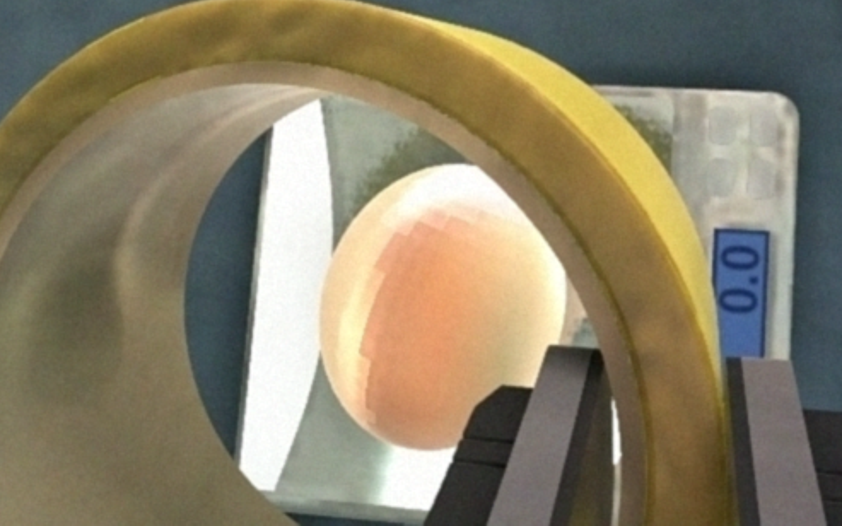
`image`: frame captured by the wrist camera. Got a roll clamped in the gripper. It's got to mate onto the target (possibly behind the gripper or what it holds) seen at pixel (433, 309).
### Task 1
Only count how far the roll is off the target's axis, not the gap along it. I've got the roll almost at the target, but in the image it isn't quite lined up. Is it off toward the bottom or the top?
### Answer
bottom

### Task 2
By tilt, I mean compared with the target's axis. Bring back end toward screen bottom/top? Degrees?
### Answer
Toward screen top, 8.2°

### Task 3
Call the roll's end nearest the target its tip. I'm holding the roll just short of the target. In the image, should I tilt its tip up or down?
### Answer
Down

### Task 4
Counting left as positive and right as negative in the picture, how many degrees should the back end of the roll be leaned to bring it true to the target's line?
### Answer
-10.6°

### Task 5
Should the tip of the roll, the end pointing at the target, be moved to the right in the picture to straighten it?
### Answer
No

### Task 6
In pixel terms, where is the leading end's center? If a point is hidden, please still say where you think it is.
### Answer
(398, 326)

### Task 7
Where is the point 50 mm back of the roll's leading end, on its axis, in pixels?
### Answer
(270, 428)

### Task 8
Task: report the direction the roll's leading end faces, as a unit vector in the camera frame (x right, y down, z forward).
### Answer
[0.29, -0.03, 0.96]

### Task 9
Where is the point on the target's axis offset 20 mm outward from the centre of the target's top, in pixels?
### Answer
(423, 319)

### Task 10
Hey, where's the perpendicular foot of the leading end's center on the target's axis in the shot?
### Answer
(425, 317)

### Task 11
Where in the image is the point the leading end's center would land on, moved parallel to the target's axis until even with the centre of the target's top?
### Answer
(409, 317)
